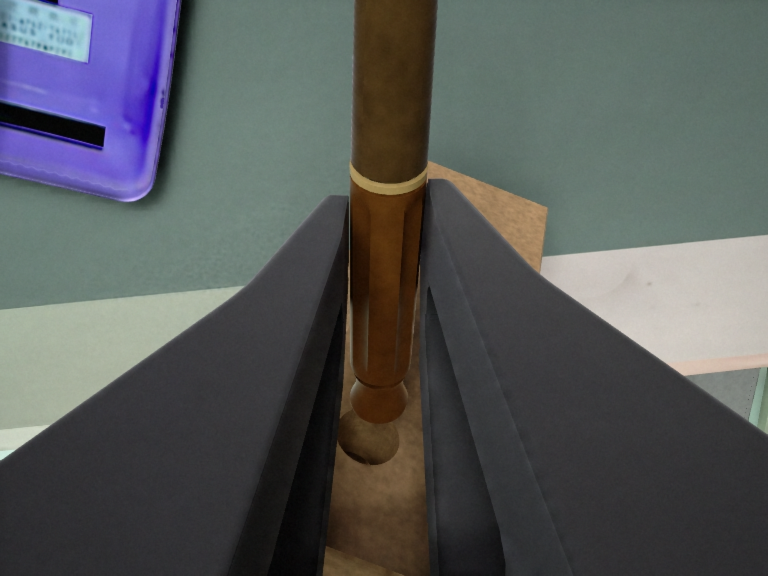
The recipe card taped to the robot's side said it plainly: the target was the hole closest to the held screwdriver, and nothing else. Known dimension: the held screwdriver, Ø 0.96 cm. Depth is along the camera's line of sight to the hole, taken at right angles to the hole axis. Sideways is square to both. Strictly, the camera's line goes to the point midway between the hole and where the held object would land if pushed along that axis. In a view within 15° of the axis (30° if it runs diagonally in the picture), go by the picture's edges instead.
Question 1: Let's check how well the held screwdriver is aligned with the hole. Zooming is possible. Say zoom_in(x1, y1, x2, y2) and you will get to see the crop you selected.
zoom_in(280, 170, 590, 480)
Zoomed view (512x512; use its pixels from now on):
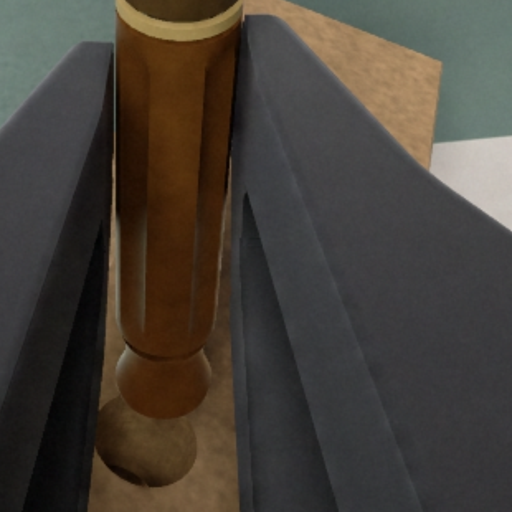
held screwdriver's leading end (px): (163, 382)
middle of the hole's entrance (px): (145, 438)
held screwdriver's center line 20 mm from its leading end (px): (168, 249)
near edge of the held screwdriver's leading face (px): (145, 419)
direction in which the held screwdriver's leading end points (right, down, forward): [-0.03, 0.70, 0.71]
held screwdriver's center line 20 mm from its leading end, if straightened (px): (223, 257)
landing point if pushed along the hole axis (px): (148, 413)
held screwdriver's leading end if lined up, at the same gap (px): (160, 408)

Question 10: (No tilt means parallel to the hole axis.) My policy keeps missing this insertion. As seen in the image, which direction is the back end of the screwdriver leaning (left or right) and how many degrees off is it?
Left, 13.6 degrees

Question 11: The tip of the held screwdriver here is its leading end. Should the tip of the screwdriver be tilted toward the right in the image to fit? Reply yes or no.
no

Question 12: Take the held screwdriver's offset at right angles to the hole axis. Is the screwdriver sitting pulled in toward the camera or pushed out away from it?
Pushed out away from the camera, 3.0 mm.

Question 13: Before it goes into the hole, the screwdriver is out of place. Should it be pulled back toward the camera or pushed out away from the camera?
Pulled back
